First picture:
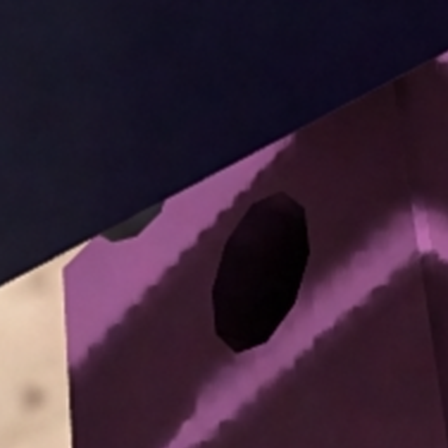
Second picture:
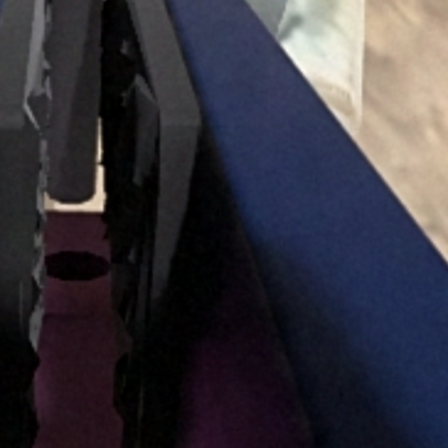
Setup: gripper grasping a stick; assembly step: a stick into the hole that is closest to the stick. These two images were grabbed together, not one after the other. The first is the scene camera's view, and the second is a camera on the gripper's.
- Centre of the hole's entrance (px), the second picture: [74, 265]
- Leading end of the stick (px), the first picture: [134, 191]
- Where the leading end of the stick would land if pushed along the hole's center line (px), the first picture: [303, 243]
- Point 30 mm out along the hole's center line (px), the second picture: [76, 21]
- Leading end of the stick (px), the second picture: [70, 191]
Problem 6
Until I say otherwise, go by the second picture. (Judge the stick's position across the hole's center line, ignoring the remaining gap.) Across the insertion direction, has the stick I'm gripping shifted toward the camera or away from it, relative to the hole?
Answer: It has shifted toward the camera.
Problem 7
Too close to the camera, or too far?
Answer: Too close.
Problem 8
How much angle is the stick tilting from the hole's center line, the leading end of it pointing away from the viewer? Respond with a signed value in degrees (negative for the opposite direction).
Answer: 13
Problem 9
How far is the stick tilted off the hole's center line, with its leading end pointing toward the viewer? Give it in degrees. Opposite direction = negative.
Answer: -13
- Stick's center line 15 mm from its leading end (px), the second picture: [74, 72]
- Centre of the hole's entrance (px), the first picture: [259, 272]
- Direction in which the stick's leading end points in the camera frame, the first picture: [0.82, 0.38, 0.42]
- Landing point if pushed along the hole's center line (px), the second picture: [69, 279]
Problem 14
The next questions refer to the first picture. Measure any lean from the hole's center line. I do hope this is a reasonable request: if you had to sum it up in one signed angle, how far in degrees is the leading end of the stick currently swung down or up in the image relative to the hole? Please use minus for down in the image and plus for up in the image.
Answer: -9°
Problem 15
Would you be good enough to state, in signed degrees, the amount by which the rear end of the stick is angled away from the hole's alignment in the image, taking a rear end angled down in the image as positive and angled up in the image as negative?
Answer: -9°
